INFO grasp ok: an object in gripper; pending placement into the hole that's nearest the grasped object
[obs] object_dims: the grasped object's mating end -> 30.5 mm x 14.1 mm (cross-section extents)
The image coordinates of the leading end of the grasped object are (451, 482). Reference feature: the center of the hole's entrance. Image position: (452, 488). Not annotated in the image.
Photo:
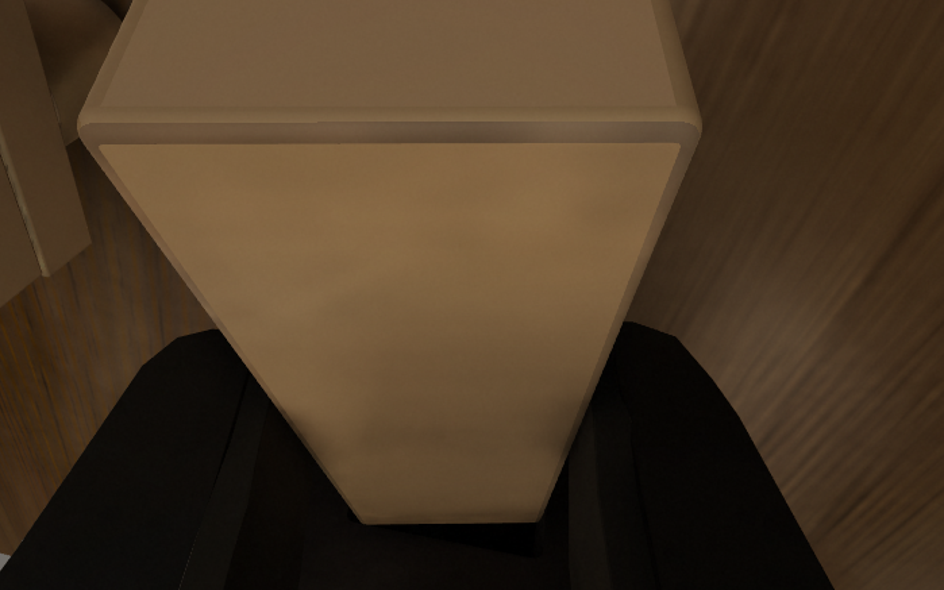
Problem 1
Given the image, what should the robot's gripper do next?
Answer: Turn the object 11° clockwise, as seen from its tail end. Then guide it straight in.
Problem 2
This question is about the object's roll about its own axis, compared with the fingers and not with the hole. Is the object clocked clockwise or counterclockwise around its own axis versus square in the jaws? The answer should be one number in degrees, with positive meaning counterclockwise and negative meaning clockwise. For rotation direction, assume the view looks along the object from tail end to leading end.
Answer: 1
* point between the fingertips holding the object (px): (440, 373)
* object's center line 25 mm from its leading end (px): (447, 437)
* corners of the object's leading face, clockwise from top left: (367, 444), (536, 442), (541, 524), (361, 526)
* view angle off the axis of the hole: 13°
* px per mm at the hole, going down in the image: 5.8
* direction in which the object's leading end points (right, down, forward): [-0.02, 0.52, 0.85]
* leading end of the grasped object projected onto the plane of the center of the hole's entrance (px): (451, 485)
